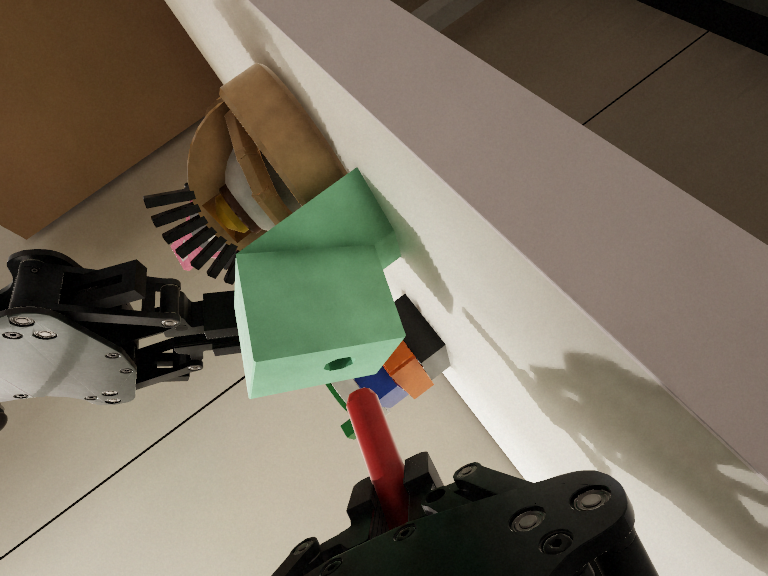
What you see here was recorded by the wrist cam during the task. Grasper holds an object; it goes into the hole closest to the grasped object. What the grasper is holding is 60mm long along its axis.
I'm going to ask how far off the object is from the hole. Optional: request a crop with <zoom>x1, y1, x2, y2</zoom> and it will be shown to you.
<zoom>250, 290, 440, 480</zoom>
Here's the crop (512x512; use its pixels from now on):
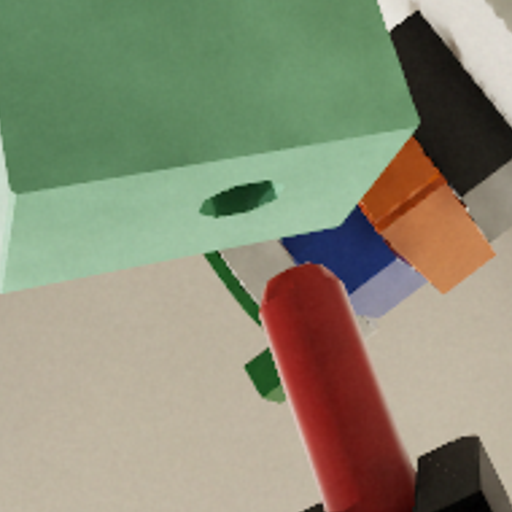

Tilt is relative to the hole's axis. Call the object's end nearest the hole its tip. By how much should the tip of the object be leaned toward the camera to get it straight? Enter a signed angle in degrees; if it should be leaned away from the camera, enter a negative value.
4°

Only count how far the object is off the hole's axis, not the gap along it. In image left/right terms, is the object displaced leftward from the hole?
No

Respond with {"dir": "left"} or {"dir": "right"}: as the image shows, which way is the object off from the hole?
{"dir": "right"}

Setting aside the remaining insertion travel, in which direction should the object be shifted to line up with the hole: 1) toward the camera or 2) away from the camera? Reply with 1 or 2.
2

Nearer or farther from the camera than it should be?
nearer

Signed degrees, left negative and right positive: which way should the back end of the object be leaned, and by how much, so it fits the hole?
-4°

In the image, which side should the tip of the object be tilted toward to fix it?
Right
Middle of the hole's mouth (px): [241, 199]
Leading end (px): [292, 275]
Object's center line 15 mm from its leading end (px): [335, 394]
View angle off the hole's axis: 72 degrees
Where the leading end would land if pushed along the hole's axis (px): [267, 185]
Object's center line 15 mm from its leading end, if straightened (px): [326, 398]
